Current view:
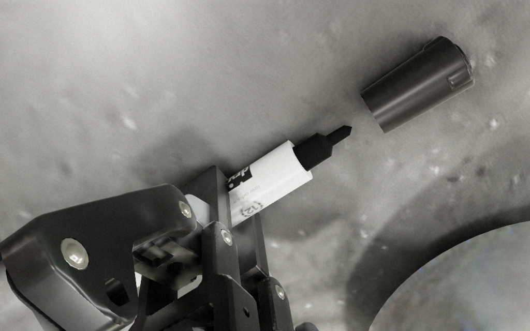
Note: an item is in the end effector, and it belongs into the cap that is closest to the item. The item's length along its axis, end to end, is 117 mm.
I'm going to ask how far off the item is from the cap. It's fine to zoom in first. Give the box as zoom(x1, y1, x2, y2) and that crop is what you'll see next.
zoom(280, 60, 430, 210)
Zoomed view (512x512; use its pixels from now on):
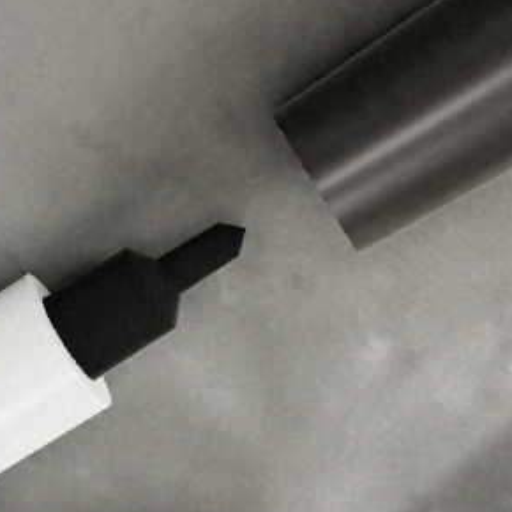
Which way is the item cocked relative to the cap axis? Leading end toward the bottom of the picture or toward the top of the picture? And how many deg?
0°
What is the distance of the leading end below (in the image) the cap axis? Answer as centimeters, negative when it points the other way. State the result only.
0.01
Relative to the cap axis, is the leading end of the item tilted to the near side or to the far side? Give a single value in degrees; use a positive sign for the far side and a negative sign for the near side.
0
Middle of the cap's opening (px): (314, 184)
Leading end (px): (246, 228)
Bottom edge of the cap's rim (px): (343, 231)
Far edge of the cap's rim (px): (314, 184)
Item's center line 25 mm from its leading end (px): (36, 360)
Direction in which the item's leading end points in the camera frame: [0.82, -0.52, -0.21]
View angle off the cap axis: 90°
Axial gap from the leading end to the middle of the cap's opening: 0.78 cm
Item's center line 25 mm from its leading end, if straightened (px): (35, 358)
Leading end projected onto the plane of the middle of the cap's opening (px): (315, 185)
